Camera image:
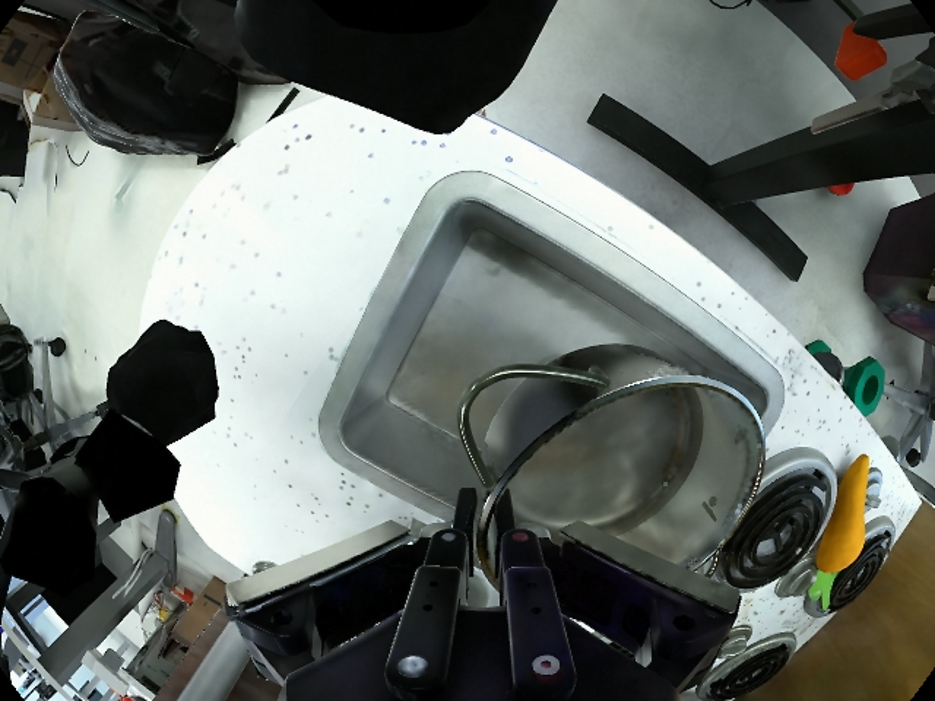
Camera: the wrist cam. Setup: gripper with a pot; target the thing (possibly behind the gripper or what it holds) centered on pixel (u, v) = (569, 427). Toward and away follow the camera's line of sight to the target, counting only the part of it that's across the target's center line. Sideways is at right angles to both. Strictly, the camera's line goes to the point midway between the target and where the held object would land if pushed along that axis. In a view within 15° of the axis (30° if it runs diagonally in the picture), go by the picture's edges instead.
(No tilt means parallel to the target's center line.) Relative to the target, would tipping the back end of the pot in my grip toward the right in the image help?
No

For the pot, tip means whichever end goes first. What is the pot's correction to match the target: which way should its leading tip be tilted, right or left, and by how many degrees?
Right, 4 degrees

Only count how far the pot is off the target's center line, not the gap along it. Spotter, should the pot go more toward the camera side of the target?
Yes

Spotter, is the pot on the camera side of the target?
No

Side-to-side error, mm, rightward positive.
7.6 mm

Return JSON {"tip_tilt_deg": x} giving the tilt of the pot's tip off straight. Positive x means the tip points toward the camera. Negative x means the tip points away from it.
{"tip_tilt_deg": 9}

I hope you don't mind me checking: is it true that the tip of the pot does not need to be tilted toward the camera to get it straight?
Yes
